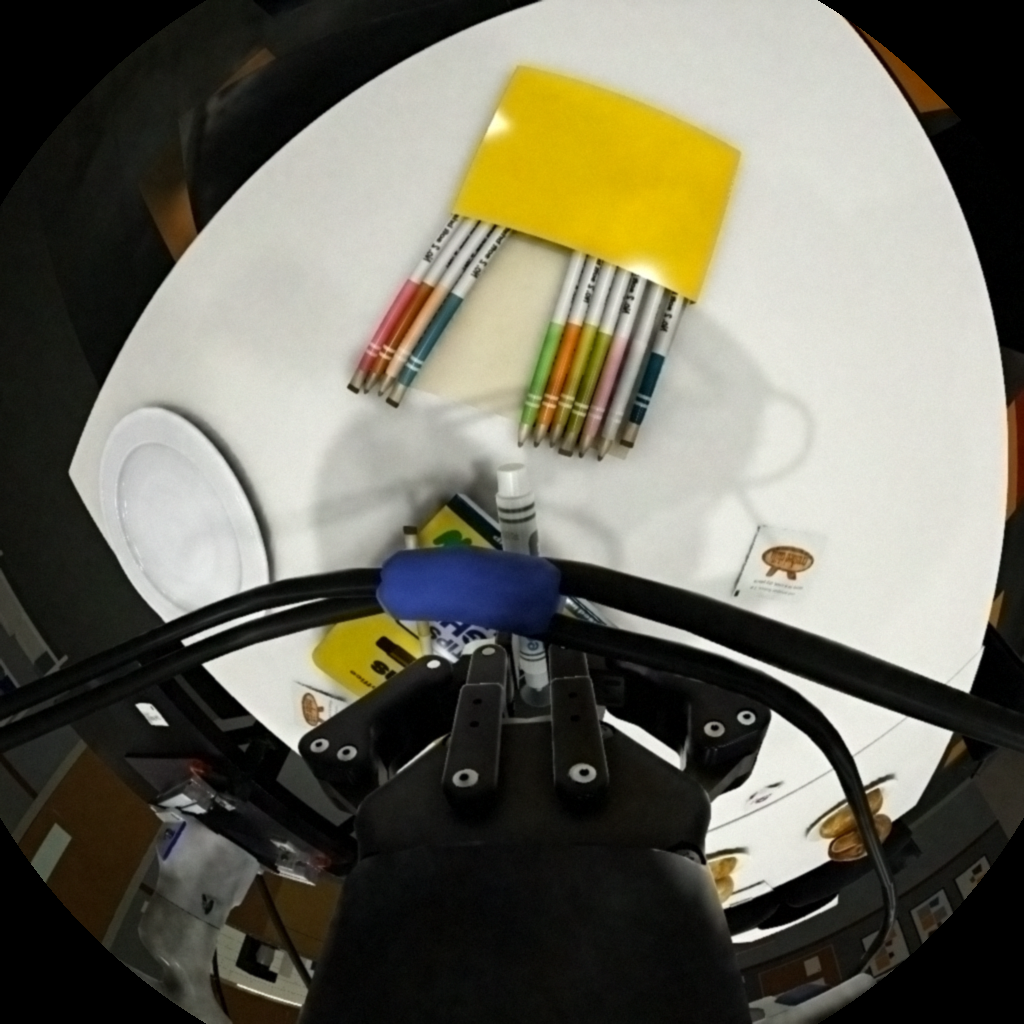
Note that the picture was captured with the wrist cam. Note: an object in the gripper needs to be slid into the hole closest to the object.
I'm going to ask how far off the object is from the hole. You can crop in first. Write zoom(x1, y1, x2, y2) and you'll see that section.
zoom(500, 640, 600, 740)
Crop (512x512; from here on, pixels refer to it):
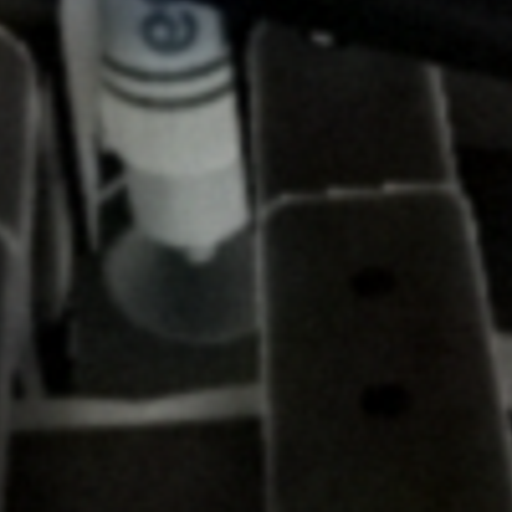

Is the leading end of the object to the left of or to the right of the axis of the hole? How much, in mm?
0.1 mm left

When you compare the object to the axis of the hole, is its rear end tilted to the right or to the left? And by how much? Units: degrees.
8 degrees left

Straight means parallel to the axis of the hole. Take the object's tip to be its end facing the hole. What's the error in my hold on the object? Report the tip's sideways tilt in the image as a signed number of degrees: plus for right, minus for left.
8°

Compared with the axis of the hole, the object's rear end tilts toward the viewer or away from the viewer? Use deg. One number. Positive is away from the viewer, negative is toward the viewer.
-1

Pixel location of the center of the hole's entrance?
[200, 271]

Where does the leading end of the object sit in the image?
[199, 256]

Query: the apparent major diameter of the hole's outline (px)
179

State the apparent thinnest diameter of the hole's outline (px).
127

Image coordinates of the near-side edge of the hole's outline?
[194, 336]

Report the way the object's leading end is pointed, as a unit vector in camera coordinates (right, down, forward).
[0.12, 0.92, 0.38]

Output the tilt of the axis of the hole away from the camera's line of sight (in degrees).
43

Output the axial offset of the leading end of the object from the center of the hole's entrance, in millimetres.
1.3

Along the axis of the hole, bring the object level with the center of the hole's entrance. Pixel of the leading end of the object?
[199, 266]

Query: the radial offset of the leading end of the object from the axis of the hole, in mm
0.7
